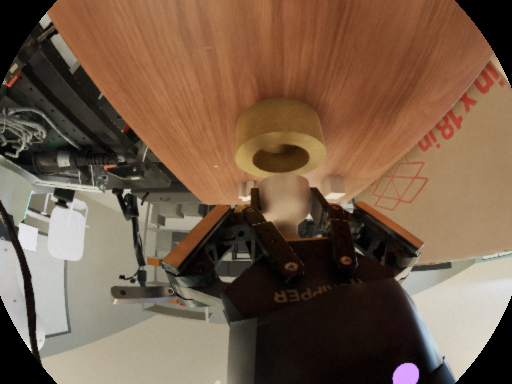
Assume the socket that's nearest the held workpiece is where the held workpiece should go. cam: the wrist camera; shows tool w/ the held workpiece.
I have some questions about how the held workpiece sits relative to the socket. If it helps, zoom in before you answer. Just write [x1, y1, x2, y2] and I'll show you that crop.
[220, 110, 350, 240]
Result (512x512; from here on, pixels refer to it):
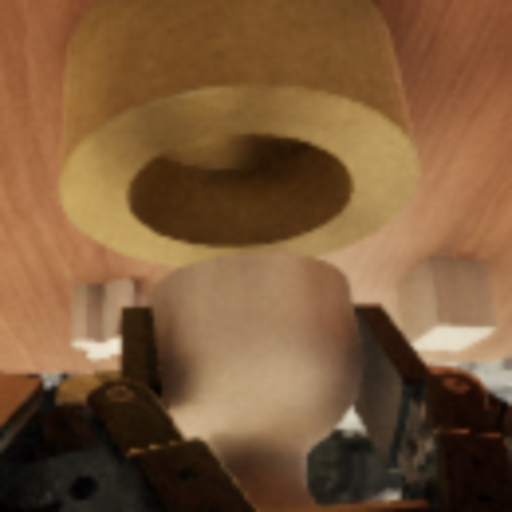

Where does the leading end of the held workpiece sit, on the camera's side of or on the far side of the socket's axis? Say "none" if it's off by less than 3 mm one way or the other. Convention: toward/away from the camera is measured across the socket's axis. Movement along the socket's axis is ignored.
Far side

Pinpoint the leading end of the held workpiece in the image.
(249, 294)

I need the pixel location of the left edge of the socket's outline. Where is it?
(128, 206)

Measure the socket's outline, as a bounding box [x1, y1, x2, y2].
[127, 134, 352, 247]

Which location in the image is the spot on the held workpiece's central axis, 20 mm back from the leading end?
(255, 378)

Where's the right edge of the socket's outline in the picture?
(353, 191)

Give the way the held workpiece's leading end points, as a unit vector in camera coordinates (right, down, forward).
[-0.01, -0.94, 0.34]

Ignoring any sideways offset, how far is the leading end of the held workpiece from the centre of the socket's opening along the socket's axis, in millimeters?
18 mm

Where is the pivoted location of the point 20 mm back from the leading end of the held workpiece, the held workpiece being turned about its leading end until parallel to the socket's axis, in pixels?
(254, 378)

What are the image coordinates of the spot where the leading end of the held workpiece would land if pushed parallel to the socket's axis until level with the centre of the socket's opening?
(245, 223)

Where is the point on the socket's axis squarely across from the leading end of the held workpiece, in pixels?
(245, 273)
